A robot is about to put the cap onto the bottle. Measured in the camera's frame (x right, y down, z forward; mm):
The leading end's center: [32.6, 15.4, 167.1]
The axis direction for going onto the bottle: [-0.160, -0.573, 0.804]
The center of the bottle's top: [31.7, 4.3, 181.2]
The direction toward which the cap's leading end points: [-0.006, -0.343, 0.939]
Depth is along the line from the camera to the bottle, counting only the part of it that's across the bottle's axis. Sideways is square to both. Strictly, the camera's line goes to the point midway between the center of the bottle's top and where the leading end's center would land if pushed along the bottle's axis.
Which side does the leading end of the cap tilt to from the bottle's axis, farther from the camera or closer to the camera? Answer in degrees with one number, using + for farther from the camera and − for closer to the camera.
18
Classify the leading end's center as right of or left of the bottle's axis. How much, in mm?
2.1 mm left
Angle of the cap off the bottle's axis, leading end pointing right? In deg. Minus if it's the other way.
1
